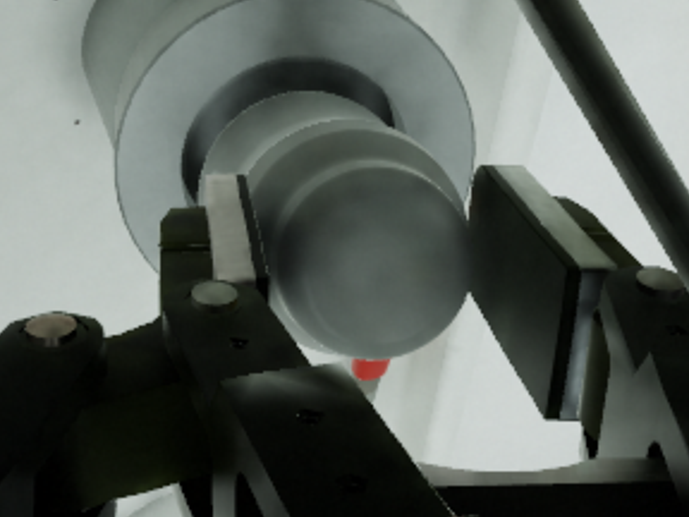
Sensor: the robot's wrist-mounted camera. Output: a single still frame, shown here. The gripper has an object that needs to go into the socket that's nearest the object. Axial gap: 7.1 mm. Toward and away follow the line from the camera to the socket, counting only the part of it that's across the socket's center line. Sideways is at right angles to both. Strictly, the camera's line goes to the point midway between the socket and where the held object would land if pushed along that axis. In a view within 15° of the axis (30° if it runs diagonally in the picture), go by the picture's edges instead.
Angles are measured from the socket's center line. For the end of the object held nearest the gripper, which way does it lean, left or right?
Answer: right
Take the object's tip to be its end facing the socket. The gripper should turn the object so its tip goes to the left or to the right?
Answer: So the tip goes to the right.
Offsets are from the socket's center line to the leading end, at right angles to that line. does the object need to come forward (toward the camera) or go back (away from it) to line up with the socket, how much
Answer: forward, 3.9 mm
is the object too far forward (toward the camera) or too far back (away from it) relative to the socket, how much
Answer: too far back, 3.9 mm
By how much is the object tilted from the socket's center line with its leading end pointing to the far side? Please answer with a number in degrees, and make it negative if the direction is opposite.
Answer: 14
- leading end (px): (304, 197)
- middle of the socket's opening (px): (295, 167)
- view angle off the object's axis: 12°
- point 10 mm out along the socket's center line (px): (302, 185)
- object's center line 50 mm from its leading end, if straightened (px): (352, 316)
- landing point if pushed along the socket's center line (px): (298, 184)
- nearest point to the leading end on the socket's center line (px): (300, 180)
